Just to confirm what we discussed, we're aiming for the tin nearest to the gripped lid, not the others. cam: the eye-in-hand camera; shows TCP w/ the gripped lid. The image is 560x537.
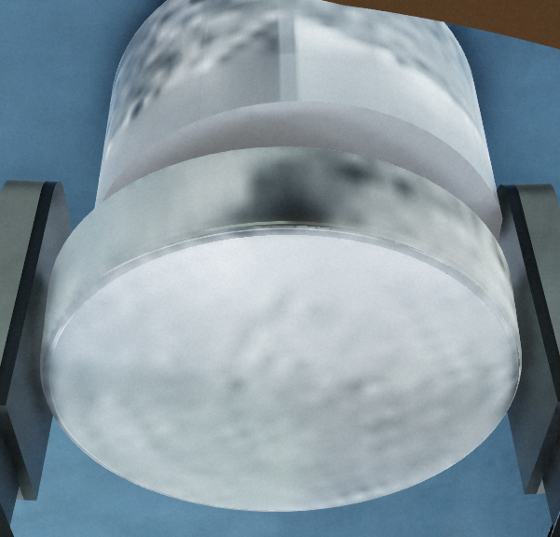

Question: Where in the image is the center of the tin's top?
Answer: (299, 268)
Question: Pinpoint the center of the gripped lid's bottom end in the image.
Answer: (283, 318)
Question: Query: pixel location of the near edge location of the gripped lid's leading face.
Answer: (277, 145)
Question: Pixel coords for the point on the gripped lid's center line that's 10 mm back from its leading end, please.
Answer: (284, 378)
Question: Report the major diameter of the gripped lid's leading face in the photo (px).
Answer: 464 px
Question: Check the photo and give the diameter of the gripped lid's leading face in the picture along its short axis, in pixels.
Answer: 298 px
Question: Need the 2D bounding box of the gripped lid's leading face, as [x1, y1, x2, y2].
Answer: [48, 145, 512, 445]
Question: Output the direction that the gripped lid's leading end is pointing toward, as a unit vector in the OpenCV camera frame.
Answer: [-0.05, -0.74, 0.67]
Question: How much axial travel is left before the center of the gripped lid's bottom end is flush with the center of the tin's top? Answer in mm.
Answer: 9.7 mm
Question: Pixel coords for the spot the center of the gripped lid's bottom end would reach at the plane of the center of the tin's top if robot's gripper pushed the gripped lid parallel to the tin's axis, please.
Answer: (282, 266)
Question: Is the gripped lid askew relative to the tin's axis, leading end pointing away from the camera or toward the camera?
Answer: toward
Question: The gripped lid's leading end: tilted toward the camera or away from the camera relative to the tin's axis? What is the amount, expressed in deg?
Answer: toward, 2.6°
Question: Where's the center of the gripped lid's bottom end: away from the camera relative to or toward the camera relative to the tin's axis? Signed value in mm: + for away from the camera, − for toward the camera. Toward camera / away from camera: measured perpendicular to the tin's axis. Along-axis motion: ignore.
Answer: -0.5
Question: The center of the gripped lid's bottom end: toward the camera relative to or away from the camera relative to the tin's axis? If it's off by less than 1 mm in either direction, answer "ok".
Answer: ok
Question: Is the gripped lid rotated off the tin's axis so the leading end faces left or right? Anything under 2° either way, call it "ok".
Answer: ok
